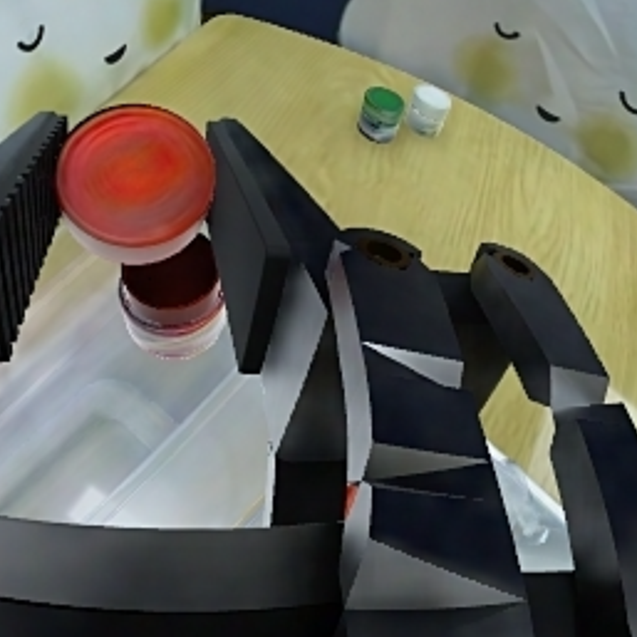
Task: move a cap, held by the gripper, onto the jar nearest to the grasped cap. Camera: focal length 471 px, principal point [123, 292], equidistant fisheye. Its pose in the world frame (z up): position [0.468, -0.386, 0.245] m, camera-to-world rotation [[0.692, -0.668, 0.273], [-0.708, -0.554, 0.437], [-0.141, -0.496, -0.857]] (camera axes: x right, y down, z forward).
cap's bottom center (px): [134, 192]
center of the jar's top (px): [170, 265]
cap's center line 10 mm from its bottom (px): [134, 172]
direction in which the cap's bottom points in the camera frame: [0.02, 0.22, 0.97]
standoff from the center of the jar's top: 31.1 mm
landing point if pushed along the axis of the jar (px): [148, 267]
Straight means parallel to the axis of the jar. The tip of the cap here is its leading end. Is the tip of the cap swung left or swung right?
It's swung left.
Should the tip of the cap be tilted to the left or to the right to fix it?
The tip should be tilted to the right.
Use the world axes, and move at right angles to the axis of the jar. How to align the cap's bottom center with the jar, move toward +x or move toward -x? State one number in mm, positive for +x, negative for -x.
4.5
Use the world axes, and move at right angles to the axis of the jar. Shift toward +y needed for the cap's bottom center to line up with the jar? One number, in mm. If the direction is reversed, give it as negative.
-4.3
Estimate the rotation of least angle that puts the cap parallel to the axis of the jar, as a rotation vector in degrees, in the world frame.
[-17, 8, 0]
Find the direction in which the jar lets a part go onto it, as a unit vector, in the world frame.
[0.00, 0.00, -1.00]
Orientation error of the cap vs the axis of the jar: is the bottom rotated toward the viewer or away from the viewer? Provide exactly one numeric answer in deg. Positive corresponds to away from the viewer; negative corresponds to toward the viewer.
18
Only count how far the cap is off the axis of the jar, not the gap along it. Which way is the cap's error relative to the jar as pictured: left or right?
Left
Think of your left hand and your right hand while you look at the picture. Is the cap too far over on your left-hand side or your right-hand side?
It's too far over on the left-hand side.
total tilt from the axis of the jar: 18 degrees
